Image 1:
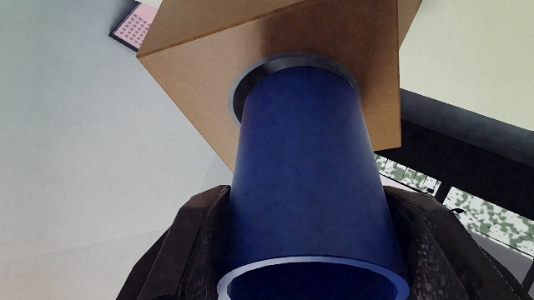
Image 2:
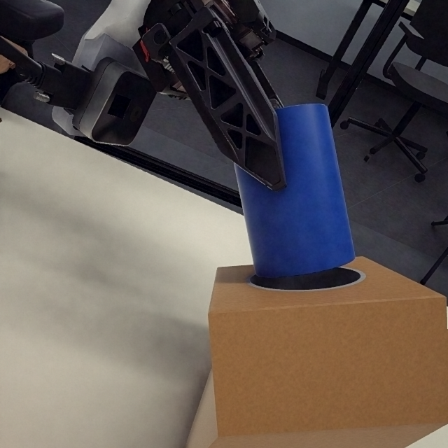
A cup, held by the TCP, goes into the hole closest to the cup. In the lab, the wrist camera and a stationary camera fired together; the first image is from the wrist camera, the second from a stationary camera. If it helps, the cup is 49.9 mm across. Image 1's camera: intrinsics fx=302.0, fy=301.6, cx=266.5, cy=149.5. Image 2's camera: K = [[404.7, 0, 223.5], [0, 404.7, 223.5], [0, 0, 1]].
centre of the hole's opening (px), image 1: (293, 108)
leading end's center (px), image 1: (300, 116)
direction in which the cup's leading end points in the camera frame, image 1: [0.04, -0.72, 0.69]
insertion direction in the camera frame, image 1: [0.04, -0.80, 0.60]
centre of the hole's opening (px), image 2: (303, 276)
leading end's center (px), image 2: (304, 265)
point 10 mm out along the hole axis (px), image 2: (302, 256)
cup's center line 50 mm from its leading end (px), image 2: (285, 167)
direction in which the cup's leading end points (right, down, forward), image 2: [0.19, 0.98, 0.03]
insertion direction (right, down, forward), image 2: [0.08, 0.99, 0.08]
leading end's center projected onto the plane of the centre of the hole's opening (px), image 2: (304, 275)
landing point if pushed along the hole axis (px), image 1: (300, 108)
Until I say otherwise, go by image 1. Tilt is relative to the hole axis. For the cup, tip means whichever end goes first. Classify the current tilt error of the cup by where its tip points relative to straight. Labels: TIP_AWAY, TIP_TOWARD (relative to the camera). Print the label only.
TIP_AWAY
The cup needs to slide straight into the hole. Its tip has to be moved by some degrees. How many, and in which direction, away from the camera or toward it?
7 degrees, toward the camera.
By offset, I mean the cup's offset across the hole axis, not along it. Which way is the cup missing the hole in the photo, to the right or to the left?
It's missing it to the right.
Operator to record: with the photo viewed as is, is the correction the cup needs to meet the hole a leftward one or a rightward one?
Leftward
